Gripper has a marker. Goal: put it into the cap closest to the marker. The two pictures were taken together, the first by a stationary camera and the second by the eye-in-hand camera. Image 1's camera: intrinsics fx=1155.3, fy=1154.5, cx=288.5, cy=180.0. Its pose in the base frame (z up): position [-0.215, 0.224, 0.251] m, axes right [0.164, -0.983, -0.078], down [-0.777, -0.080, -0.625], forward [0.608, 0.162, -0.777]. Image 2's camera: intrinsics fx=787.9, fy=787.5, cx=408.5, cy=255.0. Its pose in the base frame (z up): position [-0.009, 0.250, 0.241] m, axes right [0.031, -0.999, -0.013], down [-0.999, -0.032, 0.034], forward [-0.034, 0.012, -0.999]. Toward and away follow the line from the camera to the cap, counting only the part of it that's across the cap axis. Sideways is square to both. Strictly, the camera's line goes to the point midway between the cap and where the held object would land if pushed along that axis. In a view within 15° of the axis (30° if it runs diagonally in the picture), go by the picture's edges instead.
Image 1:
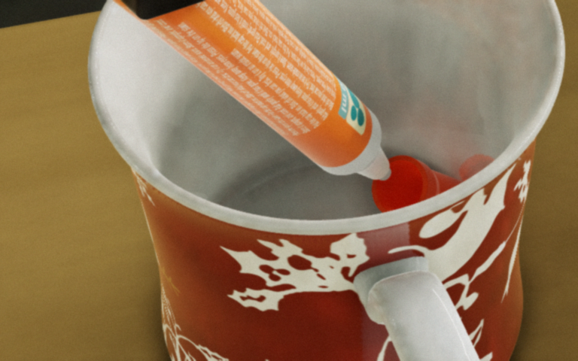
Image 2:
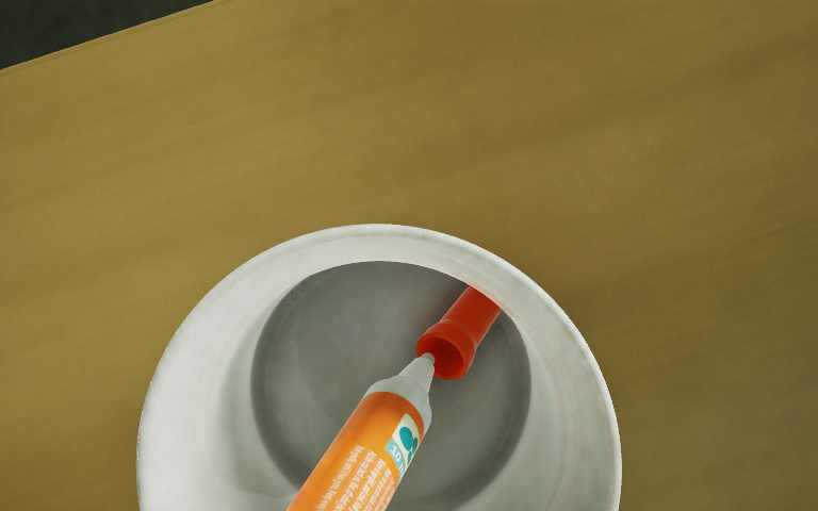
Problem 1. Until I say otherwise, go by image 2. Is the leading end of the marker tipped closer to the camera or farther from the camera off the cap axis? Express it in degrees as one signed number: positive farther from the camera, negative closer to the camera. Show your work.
If it were straight, the marker would be seen about 47° from end-on
It's seen about 35° from end-on
Its back end leans 47 - 35 = 12° closer to the camera, so its leading end points farther from the camera
=> 12
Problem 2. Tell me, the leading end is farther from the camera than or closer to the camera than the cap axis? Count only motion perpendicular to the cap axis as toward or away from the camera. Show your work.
Image 2: leading end at [429, 357], cap at [441, 357]
Image 1: leading end at [385, 174], cap at [399, 186]
Let g be the gap along the axis, d the offset away from image 2's camera, and s the offset to the right in image 2
s ≈ -2.6 mm
In image 2 it looks 2.0 mm out along the axis: 0.72 g + 0.69 d + 0.01 s = 2.0
In image 1 it looks -1.9 mm across the axis (down is positive): 0.98 d + 0.22 s = -1.9
Solving: g = 4.1 mm, d = -1.4 mm
=> Closer
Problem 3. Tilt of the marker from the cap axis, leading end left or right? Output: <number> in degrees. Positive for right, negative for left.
-3
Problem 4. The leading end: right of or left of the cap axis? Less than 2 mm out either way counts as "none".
Left
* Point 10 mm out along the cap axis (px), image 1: [378, 180]
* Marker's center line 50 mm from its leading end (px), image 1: [299, 97]
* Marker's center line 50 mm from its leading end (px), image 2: [357, 476]
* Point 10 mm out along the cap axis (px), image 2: [424, 380]
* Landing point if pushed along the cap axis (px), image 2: [435, 348]
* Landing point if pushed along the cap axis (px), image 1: [393, 176]
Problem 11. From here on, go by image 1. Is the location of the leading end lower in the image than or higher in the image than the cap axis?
Higher
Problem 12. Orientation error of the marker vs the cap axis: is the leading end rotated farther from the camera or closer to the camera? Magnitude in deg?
Farther, 6°
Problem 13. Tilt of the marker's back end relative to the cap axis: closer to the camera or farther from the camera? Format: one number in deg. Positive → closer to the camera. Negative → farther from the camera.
6
